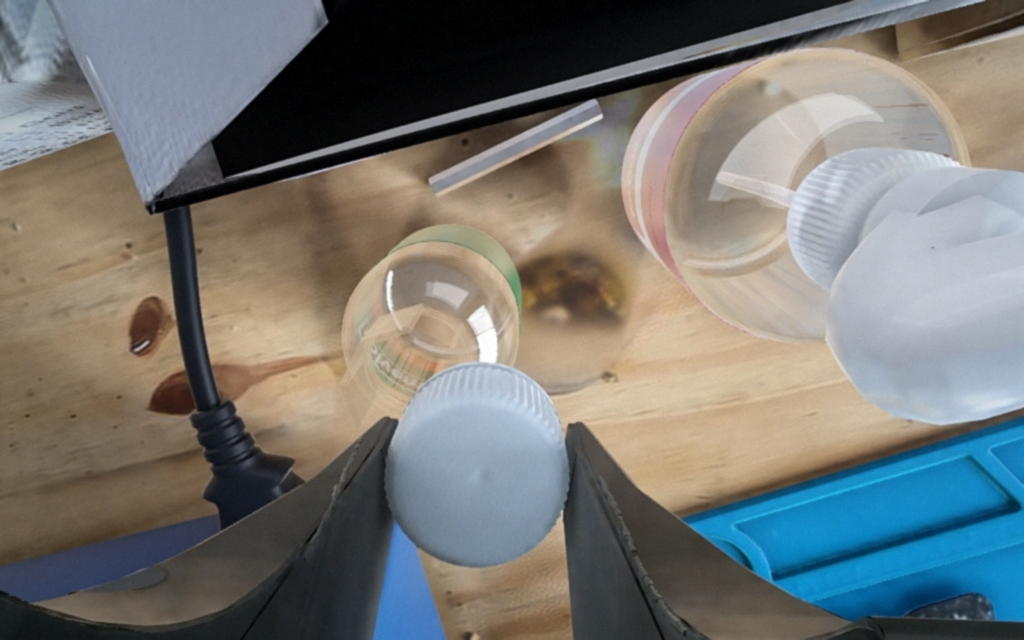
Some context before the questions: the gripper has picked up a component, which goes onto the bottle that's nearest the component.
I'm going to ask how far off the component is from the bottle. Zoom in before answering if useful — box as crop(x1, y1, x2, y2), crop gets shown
crop(300, 210, 730, 640)
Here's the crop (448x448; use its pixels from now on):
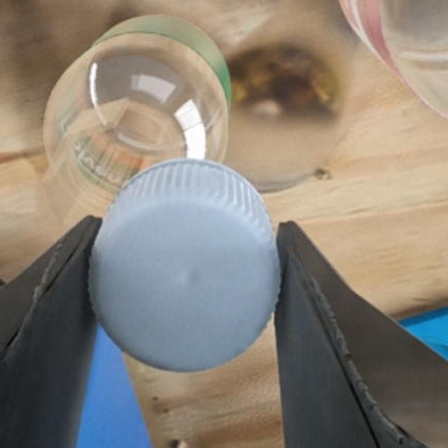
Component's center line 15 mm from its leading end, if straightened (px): (183,274)
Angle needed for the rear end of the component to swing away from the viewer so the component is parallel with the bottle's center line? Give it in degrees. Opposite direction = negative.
5.0
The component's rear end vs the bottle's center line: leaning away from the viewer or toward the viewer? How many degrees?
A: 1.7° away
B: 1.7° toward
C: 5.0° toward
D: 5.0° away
C
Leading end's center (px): (188,240)
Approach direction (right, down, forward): [0.01, -0.24, 0.97]
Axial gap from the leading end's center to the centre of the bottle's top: 6.8 mm
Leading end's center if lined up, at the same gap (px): (103,199)
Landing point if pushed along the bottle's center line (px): (190,226)
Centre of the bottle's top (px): (109,187)
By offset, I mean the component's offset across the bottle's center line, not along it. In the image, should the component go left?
Yes
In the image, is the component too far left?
No
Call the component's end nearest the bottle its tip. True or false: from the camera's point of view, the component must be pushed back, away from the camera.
False
